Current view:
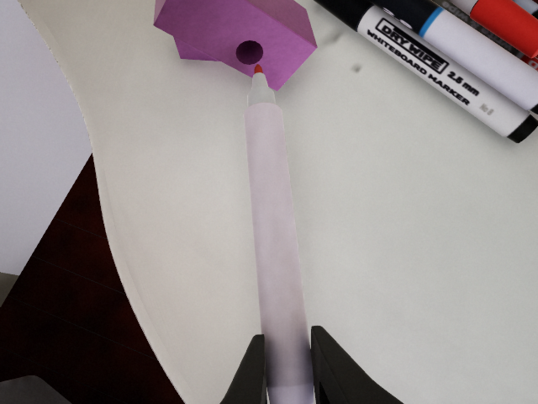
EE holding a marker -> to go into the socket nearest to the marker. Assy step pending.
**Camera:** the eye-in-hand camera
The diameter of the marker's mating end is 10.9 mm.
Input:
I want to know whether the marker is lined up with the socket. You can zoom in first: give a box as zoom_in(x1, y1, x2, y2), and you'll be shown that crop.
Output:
zoom_in(180, 0, 370, 190)
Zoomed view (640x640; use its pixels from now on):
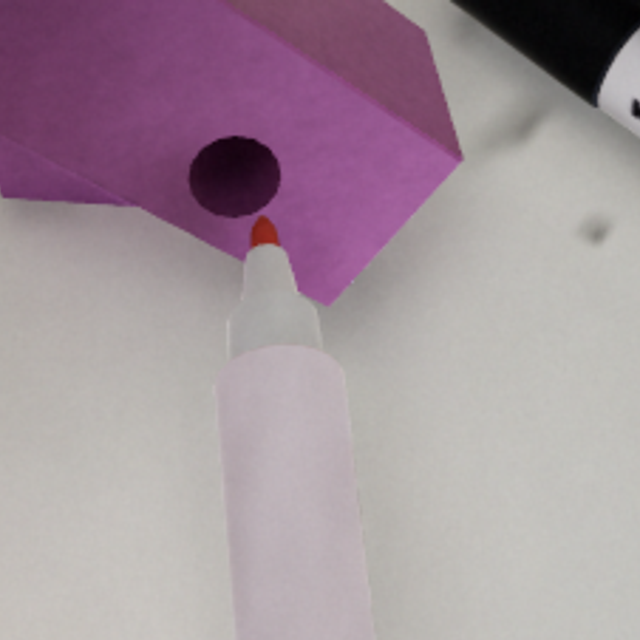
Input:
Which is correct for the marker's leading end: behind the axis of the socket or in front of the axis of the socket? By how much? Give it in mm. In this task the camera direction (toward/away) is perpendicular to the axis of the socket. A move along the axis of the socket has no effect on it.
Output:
4 mm in front
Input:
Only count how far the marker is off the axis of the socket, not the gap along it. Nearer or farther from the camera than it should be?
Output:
nearer
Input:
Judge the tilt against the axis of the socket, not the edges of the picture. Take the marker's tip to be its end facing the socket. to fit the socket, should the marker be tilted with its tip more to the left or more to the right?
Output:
left
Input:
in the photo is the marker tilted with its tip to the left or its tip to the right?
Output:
right
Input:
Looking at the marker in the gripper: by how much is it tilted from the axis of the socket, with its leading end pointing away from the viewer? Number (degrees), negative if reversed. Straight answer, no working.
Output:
-11
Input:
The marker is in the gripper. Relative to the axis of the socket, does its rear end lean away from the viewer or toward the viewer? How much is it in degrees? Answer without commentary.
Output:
11 deg away
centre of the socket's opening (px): [234, 178]
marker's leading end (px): [262, 218]
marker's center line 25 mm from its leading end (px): [280, 394]
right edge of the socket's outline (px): [281, 171]
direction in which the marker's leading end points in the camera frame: [-0.09, -0.93, 0.34]
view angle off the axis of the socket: 36 deg
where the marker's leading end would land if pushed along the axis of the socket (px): [251, 148]
